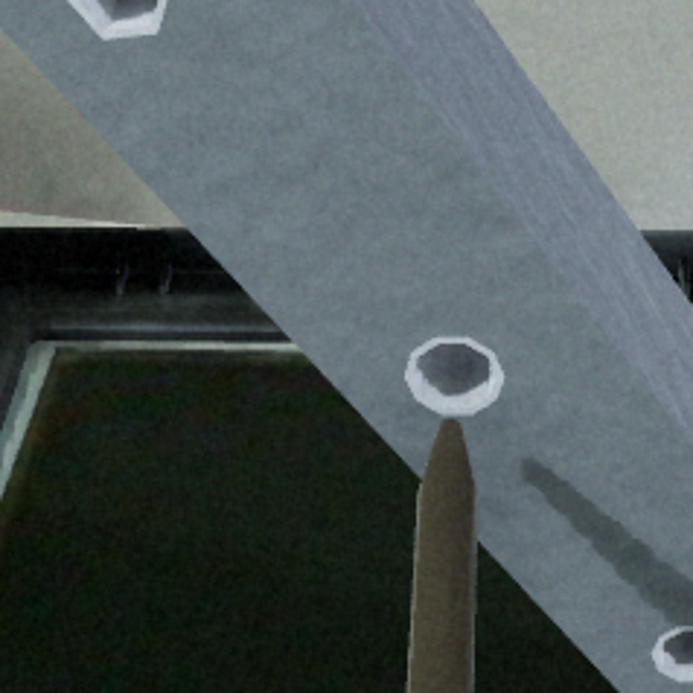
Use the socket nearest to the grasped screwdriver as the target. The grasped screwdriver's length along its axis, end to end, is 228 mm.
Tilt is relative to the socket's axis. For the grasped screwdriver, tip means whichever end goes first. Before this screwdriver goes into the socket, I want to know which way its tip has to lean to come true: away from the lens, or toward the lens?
Away from the lens

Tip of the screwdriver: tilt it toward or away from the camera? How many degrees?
Away, 3°

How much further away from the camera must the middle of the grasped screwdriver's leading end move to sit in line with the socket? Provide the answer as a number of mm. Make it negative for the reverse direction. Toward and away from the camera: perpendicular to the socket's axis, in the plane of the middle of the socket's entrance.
-2.4

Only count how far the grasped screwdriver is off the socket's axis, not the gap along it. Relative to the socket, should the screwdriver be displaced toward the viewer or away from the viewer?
Toward the viewer
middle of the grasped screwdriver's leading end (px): (450, 428)
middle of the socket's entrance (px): (454, 376)
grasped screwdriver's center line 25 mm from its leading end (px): (443, 620)
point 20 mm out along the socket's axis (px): (447, 512)
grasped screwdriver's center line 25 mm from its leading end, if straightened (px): (441, 609)
